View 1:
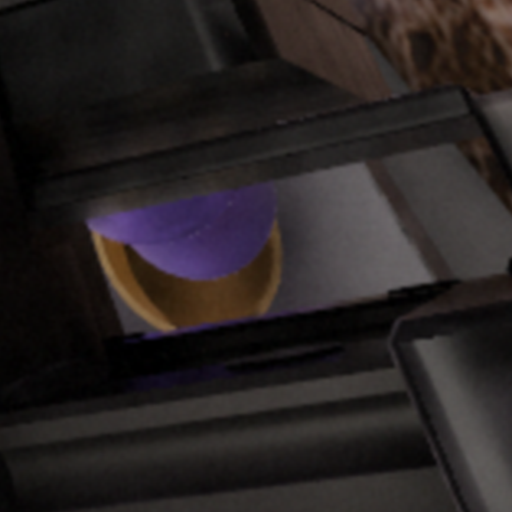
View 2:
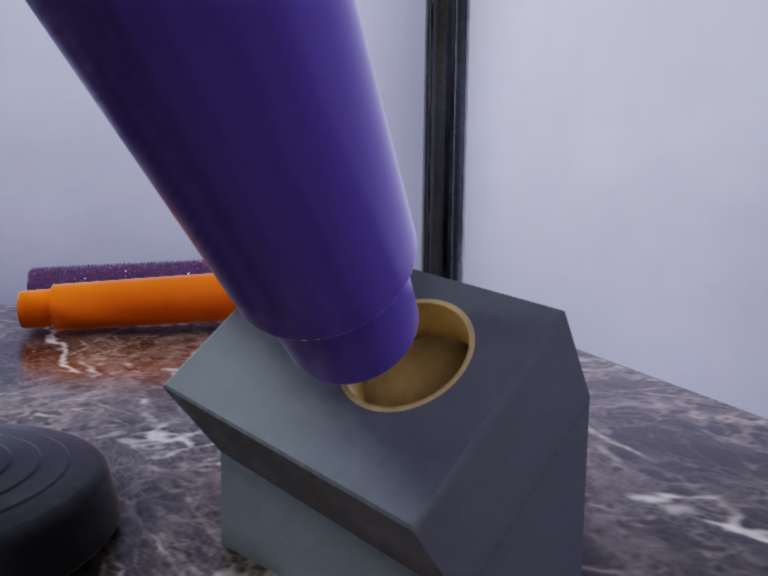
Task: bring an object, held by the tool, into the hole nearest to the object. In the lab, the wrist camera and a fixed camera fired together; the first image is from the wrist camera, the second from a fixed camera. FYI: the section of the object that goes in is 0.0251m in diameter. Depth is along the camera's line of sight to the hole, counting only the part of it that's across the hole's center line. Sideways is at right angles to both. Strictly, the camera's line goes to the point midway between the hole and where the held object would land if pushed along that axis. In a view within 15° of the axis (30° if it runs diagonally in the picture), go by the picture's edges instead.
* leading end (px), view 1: (191, 190)
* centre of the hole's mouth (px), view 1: (182, 230)
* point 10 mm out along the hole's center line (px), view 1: (161, 220)
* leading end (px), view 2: (353, 327)
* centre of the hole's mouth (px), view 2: (405, 352)
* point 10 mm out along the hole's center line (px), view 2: (387, 318)
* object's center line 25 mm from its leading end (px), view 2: (314, 241)
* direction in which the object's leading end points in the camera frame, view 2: [0.21, 0.57, 0.79]
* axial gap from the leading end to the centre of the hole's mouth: 0.0160 m
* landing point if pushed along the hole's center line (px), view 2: (384, 380)
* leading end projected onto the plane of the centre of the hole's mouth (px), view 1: (223, 208)

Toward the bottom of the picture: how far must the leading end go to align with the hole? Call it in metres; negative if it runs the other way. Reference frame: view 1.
0.0059

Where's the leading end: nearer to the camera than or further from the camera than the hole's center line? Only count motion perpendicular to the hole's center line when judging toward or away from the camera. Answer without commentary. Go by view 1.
nearer

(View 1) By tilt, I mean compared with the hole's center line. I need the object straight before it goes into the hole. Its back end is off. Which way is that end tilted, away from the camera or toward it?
Away from the camera.

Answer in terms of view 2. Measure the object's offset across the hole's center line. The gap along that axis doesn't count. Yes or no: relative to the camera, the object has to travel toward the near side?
No

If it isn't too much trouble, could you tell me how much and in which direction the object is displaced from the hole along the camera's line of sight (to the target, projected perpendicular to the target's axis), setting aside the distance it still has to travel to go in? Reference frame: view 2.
4.1 mm toward the camera
